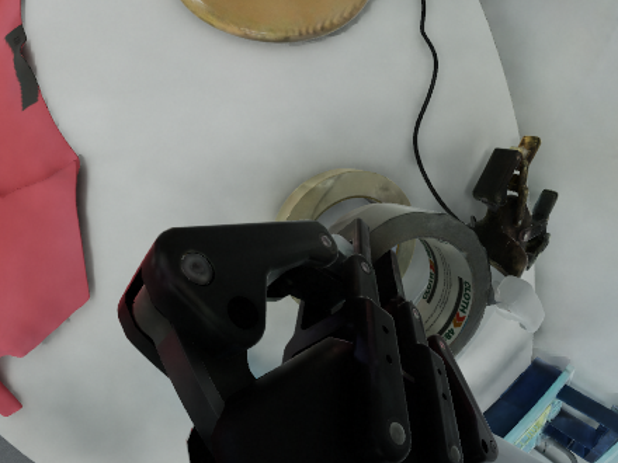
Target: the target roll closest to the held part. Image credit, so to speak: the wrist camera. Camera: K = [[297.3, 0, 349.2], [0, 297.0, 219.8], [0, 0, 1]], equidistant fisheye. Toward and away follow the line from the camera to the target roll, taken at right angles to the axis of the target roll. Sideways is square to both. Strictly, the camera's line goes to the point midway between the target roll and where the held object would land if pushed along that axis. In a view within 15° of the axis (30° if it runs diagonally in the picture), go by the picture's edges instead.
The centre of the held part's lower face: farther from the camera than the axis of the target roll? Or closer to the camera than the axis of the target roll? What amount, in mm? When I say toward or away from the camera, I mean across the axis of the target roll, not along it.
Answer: 9 mm farther

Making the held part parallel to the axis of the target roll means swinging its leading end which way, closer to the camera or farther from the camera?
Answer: closer

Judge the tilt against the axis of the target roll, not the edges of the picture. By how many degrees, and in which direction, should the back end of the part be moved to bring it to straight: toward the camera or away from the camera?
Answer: 11°, away from the camera

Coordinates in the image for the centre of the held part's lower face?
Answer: (380, 279)

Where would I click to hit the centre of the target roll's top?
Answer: (354, 249)

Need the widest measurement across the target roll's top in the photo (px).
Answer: 155

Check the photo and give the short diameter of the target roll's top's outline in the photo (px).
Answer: 130

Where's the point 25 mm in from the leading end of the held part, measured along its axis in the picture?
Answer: (396, 292)

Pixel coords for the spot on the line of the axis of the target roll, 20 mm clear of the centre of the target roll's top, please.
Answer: (368, 258)

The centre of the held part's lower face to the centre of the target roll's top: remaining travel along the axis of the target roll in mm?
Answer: 34 mm

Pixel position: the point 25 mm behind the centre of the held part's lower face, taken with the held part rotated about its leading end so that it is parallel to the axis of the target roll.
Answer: (401, 295)

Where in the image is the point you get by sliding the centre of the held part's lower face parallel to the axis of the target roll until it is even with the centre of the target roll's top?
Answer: (356, 262)
